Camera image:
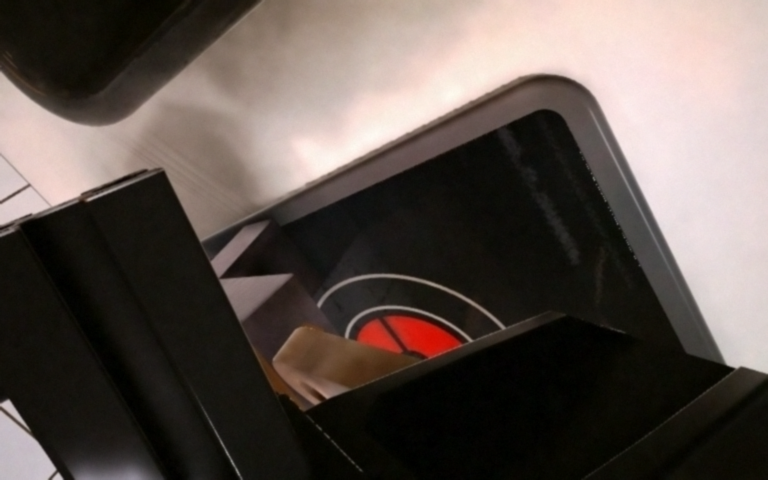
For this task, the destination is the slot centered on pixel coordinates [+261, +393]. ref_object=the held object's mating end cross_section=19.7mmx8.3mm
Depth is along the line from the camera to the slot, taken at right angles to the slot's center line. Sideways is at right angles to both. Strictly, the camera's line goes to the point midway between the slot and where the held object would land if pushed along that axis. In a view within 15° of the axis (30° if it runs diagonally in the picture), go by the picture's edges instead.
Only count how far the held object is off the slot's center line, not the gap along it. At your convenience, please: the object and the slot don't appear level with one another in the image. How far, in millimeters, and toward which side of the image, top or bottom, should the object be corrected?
Toward the bottom, 8 mm
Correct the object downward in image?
Yes
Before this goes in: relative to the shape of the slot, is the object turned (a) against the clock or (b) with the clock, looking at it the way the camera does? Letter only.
a
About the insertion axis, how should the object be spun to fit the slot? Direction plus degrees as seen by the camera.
CW 8°
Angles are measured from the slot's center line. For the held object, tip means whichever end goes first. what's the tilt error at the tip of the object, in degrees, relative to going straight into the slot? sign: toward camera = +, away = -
+6°
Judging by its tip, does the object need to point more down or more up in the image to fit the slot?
down
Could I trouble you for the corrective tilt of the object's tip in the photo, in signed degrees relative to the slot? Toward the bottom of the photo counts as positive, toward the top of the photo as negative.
+3°
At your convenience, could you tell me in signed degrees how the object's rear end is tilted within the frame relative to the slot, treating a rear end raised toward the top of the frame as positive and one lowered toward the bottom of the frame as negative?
-3°
